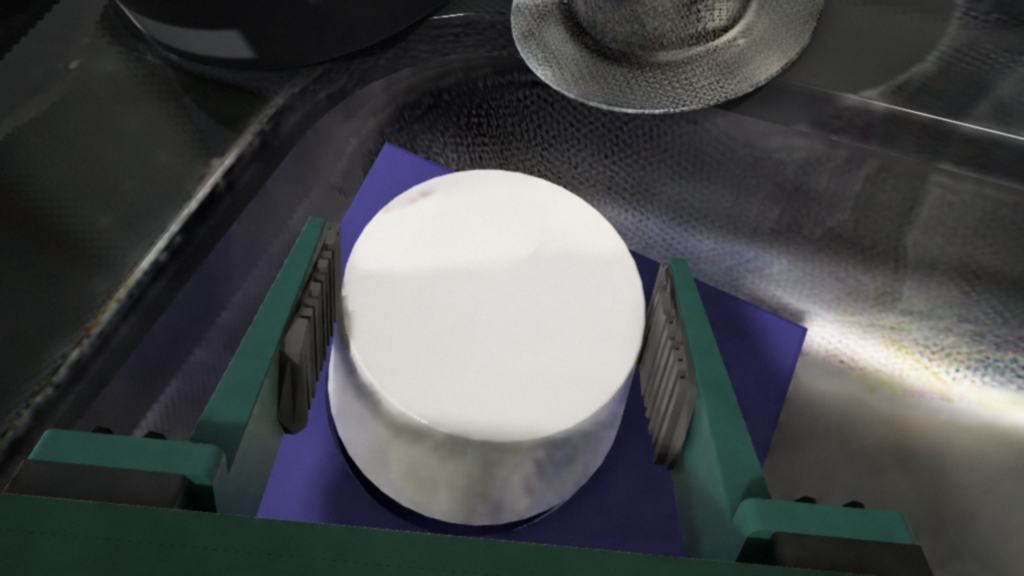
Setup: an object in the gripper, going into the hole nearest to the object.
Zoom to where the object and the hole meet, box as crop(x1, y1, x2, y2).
crop(190, 56, 710, 576)
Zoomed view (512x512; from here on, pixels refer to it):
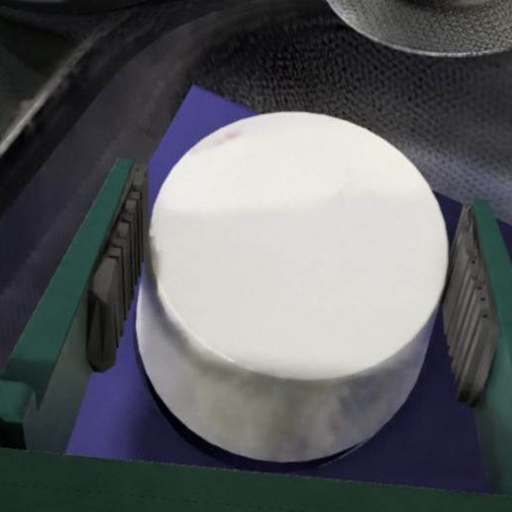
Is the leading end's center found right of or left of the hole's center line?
Right
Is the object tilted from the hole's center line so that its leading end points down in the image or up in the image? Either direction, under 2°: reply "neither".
Down
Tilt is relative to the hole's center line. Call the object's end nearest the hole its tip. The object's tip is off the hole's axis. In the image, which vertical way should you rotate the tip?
Up
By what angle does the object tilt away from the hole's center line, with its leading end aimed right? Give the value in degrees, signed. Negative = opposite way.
-1
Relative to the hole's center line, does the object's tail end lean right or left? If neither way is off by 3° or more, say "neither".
neither
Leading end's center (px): (284, 314)
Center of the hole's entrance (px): (278, 323)
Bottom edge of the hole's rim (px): (276, 473)
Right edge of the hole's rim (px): (419, 326)
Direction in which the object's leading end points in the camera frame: [-0.12, 0.46, 0.88]
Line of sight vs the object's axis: 22°
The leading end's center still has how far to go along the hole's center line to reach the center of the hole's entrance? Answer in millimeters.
Hard to tell from nearly end-on: about 4 to 29 mm. A look from the side would settle it.
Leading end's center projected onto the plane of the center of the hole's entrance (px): (282, 322)
